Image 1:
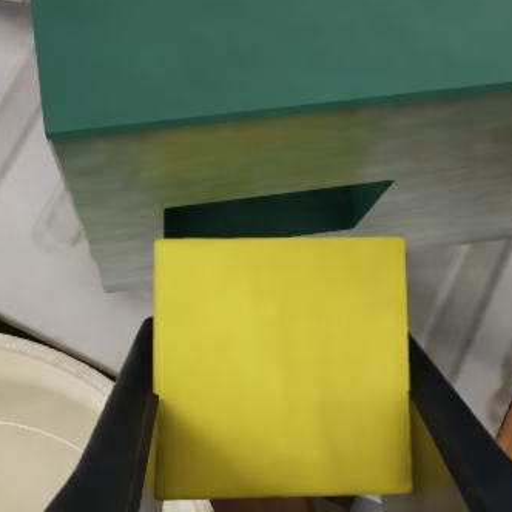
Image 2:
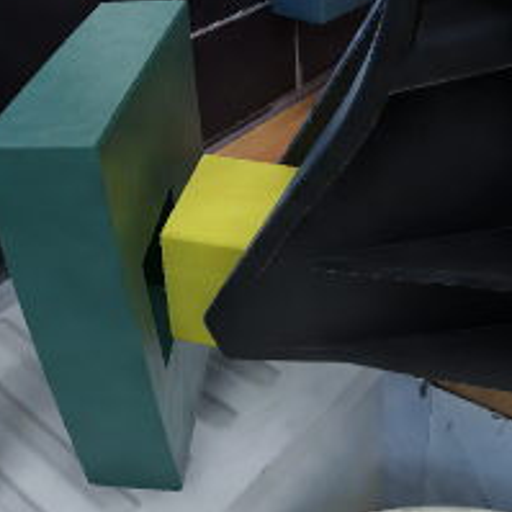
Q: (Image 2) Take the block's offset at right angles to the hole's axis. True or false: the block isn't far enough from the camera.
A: True
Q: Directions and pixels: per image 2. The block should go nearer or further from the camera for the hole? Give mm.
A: Further, 7.4 mm.
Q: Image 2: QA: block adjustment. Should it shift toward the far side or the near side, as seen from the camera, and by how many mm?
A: Far side, 7.4 mm
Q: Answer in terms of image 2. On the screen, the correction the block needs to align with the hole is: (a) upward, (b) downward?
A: (b) downward
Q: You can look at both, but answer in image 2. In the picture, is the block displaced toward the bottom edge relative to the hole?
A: No
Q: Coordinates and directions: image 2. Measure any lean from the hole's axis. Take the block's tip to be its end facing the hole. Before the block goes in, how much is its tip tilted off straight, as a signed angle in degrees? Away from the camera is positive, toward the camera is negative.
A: +3°
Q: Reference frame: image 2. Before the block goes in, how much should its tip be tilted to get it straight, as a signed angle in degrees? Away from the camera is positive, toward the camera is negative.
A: -3°
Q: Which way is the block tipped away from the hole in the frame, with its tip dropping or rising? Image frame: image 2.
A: rising
